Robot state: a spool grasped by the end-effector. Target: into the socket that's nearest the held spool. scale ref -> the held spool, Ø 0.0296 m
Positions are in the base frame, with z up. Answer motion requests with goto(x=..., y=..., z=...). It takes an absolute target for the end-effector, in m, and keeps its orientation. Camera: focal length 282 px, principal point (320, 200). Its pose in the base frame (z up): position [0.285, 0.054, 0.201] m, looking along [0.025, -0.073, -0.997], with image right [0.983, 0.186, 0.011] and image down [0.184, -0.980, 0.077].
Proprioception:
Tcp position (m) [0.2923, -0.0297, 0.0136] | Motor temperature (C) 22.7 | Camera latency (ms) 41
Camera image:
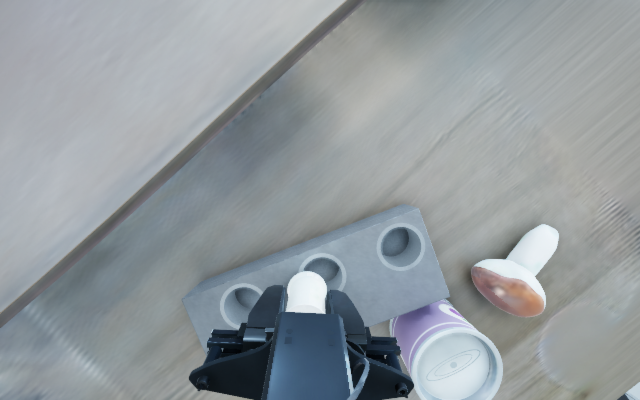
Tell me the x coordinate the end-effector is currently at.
0.2923
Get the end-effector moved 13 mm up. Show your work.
Now at [0.2923, -0.0297, 0.0136]
Move by [0.0000, 0.0000, 0.0130]
x: 0.2923 + 0.0000 = 0.2923
y: -0.0297 + 0.0000 = -0.0297
z: 0.0136 + 0.0130 = 0.0266
So: goto(x=0.2923, y=-0.0297, z=0.0266)
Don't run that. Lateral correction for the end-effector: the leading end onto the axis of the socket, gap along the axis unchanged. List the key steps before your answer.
Now at [0.2923, -0.0297, 0.0136]
Move by [0.0095, 0.0112, 0.0000]
x: 0.2923 + 0.0095 = 0.3018
y: -0.0297 + 0.0112 = -0.0185
z: 0.0136 + 0.0000 = 0.0136
So: goto(x=0.3018, y=-0.0185, z=0.0136)
